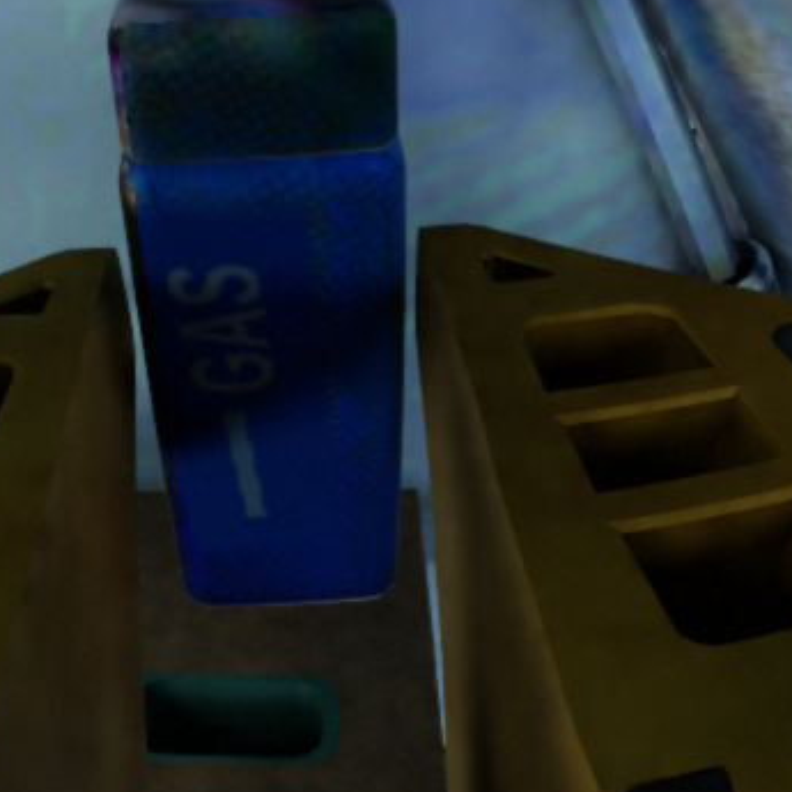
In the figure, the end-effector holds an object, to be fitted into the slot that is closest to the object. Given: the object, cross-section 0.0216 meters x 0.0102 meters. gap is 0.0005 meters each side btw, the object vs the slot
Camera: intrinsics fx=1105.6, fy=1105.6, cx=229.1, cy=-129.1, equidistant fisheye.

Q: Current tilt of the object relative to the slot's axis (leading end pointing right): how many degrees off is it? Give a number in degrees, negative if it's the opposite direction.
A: +1
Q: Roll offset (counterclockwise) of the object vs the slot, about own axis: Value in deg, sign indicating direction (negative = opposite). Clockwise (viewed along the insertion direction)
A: +2
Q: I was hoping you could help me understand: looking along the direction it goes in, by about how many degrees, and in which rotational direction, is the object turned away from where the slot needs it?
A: 2° counterclockwise
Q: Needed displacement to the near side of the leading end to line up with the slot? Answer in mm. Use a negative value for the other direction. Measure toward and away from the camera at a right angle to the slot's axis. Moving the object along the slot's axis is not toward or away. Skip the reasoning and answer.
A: +1.7
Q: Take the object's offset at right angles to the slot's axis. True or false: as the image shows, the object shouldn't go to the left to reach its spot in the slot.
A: False
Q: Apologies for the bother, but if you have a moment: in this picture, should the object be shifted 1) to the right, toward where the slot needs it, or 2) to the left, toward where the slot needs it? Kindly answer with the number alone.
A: 2
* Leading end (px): [290, 577]
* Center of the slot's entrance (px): [227, 718]
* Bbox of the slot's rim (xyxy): [130, 679, 322, 756]
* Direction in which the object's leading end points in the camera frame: [0.07, 0.95, 0.29]
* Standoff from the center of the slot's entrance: 27.7 mm
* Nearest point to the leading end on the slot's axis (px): [213, 595]
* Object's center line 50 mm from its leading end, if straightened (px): [278, 192]
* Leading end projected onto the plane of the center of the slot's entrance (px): [293, 702]
